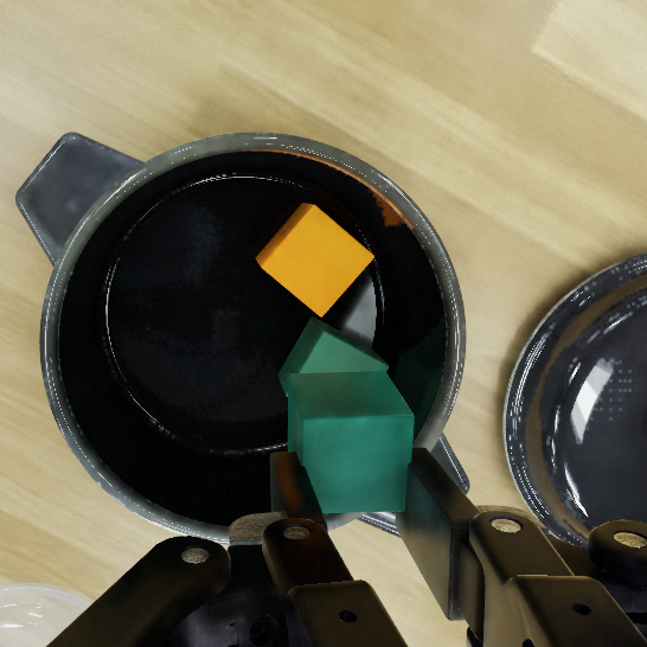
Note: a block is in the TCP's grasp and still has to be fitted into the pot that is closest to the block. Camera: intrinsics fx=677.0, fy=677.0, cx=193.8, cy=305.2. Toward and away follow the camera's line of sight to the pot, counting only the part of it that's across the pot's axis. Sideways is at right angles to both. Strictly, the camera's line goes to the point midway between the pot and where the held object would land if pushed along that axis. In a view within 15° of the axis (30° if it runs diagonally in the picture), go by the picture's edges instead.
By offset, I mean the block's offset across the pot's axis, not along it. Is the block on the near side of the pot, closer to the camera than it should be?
No
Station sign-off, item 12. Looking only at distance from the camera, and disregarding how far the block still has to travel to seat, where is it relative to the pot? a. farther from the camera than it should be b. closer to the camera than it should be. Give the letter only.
a
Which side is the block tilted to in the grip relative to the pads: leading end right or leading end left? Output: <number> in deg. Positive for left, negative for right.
0
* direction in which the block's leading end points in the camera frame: [0.01, -0.31, 0.95]
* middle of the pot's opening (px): (252, 352)
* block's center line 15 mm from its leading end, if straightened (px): (347, 435)
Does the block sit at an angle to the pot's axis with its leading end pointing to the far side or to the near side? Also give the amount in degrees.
8° to the near side
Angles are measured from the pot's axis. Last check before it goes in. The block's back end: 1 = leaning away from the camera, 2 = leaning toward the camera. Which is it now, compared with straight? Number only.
1
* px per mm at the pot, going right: 3.5
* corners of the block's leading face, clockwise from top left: (287, 372), (385, 369), (381, 456), (287, 458)
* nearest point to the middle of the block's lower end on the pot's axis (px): (257, 368)
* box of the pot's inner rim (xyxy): [55, 150, 452, 533]
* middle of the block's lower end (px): (335, 415)
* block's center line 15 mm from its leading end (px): (347, 443)
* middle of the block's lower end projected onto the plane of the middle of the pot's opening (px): (324, 395)
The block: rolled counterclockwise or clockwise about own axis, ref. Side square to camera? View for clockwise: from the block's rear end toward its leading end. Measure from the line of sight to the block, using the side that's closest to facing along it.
clockwise
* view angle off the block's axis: 29°
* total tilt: 8°
